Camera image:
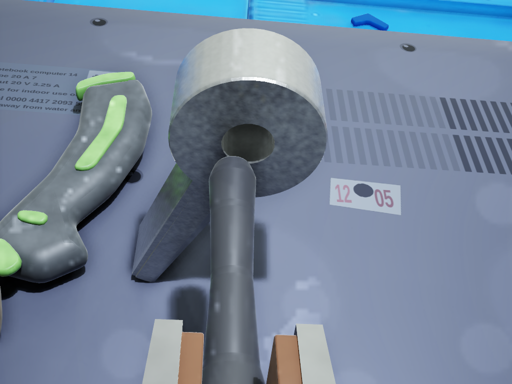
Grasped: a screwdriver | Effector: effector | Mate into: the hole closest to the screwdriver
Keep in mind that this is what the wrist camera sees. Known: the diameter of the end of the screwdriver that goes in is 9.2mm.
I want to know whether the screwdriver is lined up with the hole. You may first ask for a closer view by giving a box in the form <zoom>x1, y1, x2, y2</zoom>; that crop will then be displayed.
<zoom>100, 90, 330, 320</zoom>
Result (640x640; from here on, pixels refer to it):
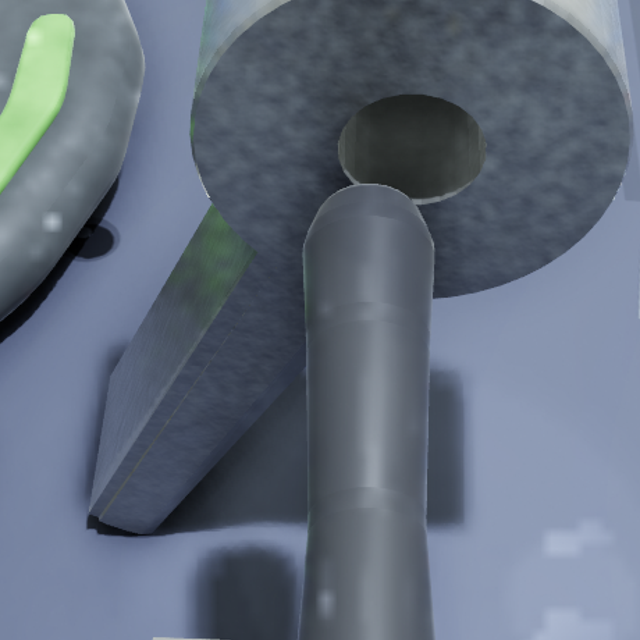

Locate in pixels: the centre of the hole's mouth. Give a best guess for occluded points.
[412, 151]

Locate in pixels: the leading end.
[369, 204]

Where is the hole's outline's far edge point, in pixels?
[410, 205]

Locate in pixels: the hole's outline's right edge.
[486, 152]

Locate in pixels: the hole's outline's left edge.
[337, 150]

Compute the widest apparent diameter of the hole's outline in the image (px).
149 px

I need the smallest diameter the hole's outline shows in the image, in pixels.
111 px

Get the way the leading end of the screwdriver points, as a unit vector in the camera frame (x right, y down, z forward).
[-0.02, -0.79, 0.61]

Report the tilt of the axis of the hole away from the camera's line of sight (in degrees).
42°

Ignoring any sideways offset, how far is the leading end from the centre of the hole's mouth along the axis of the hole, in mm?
3 mm

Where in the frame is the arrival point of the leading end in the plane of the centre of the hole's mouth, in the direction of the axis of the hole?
[369, 180]

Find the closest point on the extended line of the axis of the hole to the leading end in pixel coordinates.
[412, 175]

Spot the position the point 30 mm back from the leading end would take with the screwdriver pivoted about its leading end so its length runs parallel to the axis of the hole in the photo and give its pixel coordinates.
[360, 549]

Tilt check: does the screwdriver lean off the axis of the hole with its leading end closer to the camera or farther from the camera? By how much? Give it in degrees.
closer, 6°

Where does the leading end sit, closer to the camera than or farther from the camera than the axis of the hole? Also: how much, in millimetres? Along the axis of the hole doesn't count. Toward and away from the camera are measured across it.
farther, 3 mm

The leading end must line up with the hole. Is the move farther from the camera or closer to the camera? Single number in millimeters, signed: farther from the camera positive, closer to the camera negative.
-3
